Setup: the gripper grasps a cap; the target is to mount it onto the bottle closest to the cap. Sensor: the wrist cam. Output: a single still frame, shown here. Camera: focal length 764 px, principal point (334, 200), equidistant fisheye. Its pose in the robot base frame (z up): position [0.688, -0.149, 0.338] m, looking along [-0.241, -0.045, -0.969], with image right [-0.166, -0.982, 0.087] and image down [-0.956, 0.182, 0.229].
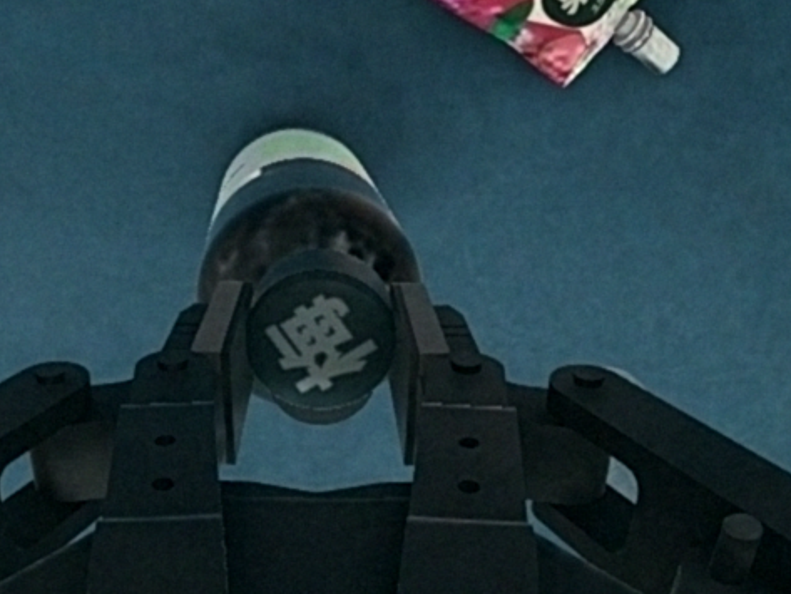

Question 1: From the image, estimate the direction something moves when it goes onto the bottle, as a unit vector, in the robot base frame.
[0.00, 0.00, -1.00]

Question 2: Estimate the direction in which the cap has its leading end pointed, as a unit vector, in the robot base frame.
[0.00, -0.08, -1.00]

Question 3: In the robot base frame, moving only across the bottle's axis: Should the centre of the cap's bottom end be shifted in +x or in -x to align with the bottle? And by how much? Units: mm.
-x, 16.4 mm

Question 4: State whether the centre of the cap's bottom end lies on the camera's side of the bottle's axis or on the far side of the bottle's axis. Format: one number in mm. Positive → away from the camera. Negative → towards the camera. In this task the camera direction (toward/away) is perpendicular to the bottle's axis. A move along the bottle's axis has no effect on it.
-16.4

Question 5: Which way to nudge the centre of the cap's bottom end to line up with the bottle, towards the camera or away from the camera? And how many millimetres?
Away, 16.4 mm

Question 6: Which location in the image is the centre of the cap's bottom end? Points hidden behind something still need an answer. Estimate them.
(321, 315)

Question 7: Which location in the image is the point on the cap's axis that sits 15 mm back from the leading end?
(320, 345)

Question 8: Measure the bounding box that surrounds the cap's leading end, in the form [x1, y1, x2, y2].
[251, 248, 391, 377]

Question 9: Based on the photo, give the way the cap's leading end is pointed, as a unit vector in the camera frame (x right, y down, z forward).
[0.00, -0.25, 0.97]

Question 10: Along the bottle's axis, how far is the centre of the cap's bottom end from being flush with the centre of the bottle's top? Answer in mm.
3.3 mm

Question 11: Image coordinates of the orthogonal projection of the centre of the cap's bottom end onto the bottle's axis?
(323, 385)

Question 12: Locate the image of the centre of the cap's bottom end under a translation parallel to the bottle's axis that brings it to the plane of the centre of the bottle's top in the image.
(320, 309)

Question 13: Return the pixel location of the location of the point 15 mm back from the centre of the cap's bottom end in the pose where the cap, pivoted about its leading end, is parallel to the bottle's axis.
(326, 344)
